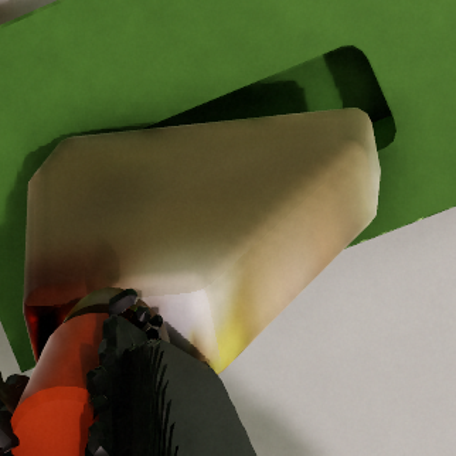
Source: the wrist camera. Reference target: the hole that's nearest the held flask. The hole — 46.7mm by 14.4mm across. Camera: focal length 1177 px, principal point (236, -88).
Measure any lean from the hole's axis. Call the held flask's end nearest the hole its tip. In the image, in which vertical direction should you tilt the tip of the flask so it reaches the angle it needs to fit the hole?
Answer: Down
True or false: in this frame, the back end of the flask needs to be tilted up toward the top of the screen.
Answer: True
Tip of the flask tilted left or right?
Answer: Right
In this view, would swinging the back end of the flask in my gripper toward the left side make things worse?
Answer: Yes
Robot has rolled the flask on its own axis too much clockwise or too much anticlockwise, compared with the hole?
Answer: clockwise
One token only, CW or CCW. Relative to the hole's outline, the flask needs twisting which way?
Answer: CCW
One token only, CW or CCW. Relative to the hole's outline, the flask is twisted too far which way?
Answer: CW
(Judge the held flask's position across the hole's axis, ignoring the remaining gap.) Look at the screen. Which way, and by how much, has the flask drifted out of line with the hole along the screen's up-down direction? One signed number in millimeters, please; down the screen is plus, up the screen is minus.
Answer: -1 mm
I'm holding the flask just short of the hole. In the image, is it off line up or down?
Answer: up
